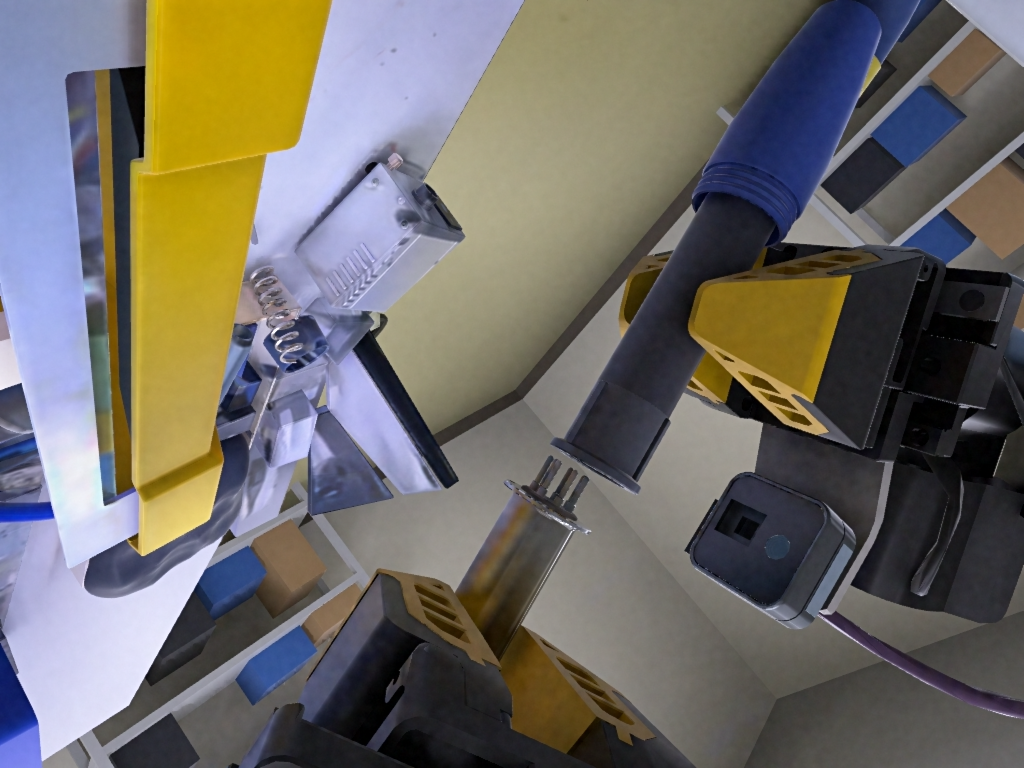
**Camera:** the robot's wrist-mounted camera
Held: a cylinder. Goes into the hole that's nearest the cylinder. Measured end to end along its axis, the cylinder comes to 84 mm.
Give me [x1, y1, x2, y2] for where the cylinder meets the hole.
[460, 390, 700, 630]
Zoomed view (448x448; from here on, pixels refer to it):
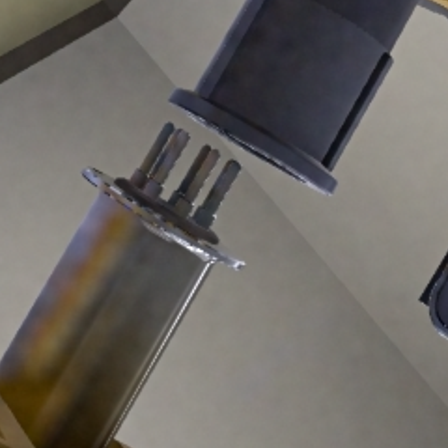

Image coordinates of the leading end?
[205, 143]

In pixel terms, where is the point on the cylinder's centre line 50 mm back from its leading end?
[40, 426]

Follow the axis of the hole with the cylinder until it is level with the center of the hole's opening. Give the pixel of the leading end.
[215, 127]

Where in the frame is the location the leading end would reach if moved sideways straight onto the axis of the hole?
[238, 163]

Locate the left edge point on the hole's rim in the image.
[190, 114]

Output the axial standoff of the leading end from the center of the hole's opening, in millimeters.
3 mm

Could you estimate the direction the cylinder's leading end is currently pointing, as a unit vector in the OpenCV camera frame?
[0.51, -0.86, 0.07]

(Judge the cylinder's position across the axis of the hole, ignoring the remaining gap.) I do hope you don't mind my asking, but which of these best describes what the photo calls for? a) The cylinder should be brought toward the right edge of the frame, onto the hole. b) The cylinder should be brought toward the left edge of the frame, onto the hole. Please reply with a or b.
a

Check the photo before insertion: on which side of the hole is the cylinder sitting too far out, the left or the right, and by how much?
The left, 6 mm

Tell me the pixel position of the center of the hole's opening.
[247, 148]
